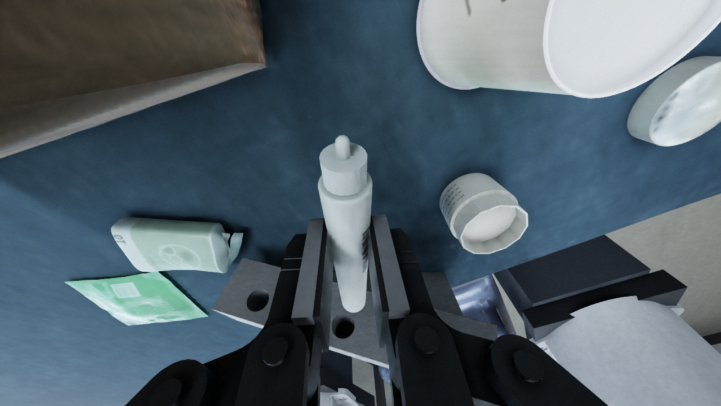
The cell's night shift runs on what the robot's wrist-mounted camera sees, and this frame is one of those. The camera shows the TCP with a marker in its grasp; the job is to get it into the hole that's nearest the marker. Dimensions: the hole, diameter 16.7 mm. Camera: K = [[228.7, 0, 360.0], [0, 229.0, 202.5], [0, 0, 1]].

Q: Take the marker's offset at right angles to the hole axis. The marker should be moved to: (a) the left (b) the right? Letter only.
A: a
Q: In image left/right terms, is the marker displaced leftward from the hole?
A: No
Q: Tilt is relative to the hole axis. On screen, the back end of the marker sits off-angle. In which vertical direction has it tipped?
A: Up
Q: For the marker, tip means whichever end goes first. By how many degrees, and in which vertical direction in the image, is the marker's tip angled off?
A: 3° down
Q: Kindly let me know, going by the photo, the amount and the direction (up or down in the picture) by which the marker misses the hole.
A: Up, 8.9 mm
